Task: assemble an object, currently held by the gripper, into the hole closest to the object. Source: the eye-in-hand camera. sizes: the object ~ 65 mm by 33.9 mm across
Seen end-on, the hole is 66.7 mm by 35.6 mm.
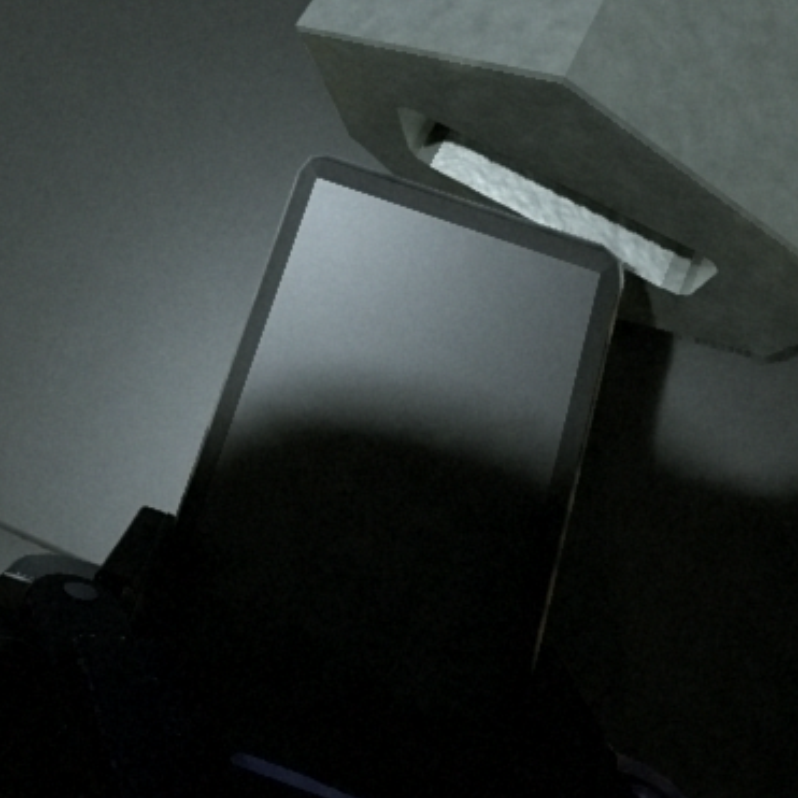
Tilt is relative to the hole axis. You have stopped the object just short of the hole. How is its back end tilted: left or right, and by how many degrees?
Right, 11°
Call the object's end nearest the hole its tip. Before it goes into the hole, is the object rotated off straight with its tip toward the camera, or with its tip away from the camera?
It's rotated with its tip toward the camera.
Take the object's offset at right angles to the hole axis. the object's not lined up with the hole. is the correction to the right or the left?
to the right
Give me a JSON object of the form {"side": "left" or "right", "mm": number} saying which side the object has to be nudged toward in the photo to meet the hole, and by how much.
{"side": "right", "mm": 14}
